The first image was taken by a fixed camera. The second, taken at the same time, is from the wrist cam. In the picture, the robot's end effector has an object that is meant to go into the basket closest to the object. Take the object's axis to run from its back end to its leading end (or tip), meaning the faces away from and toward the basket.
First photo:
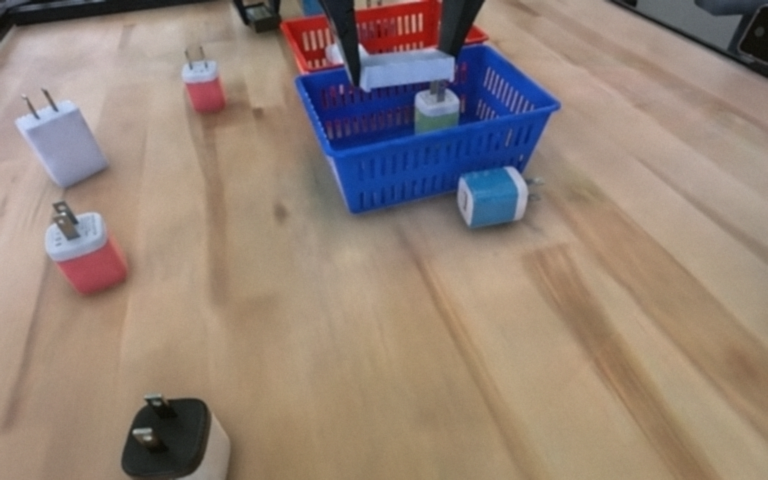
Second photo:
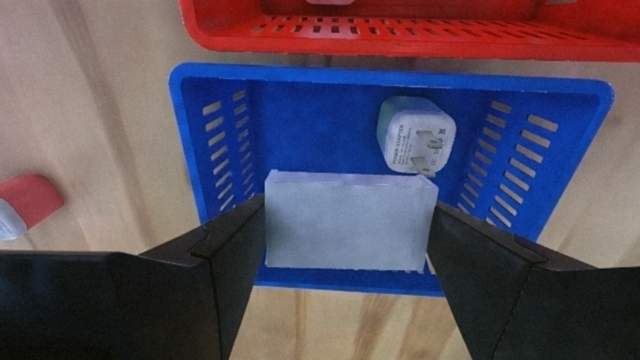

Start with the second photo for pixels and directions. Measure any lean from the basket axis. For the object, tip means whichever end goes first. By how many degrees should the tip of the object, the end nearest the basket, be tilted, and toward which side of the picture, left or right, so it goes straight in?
5.5° to the right
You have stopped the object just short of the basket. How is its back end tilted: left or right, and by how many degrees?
Right, 5.5°
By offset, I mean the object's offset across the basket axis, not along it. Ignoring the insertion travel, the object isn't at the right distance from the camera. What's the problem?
It's too close to the camera.
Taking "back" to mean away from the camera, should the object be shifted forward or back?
back
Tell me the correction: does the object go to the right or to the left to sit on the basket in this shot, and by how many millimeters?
To the right, 10 millimeters
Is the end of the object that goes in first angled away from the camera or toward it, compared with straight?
away
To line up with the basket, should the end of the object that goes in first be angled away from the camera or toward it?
toward
